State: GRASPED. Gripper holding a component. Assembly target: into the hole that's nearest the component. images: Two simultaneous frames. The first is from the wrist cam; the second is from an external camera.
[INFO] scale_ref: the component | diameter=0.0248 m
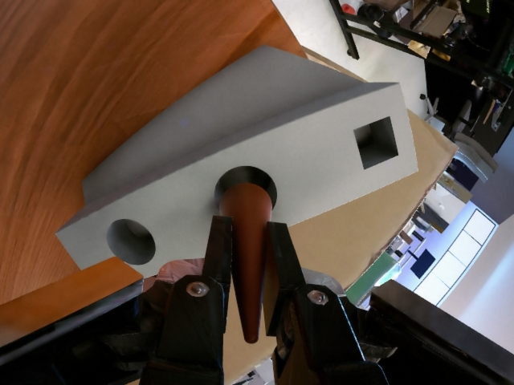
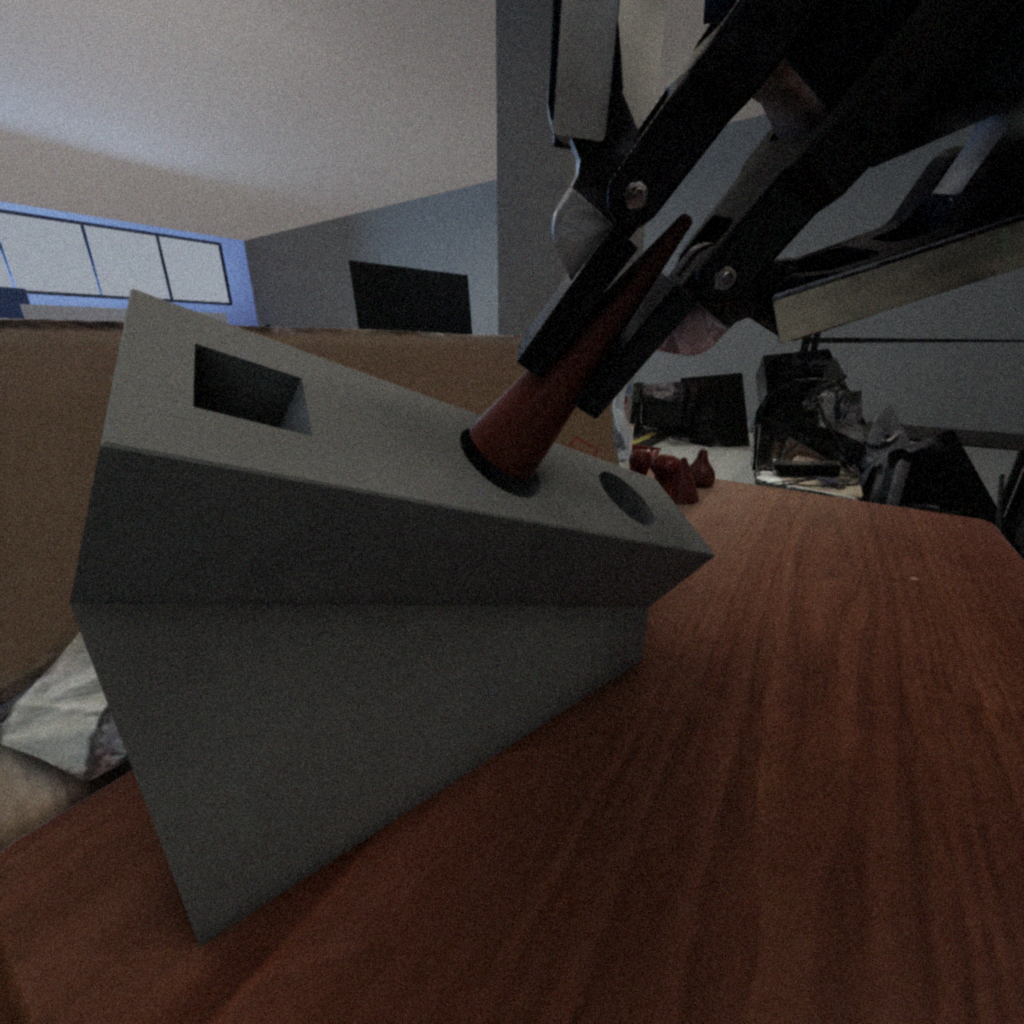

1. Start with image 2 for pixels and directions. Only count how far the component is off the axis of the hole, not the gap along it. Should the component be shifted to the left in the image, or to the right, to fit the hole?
It should be shifted to the right.
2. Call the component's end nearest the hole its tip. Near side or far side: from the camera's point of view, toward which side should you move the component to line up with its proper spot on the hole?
Near side
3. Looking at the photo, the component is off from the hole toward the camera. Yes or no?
No
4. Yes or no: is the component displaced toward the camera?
No
